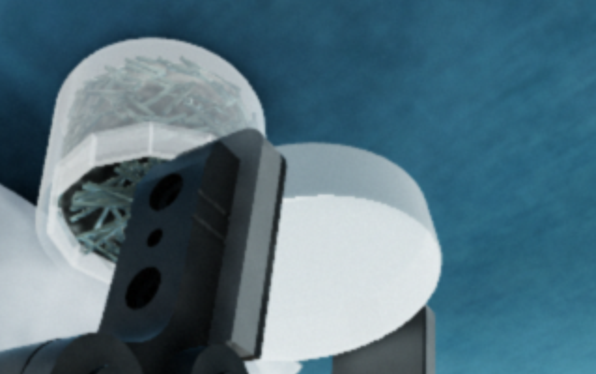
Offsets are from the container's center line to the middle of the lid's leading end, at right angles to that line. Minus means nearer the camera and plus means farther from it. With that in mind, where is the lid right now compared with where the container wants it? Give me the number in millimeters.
-10 mm
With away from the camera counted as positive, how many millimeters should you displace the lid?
10 mm
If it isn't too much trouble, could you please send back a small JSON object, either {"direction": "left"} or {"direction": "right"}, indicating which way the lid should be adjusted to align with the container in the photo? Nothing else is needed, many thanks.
{"direction": "left"}
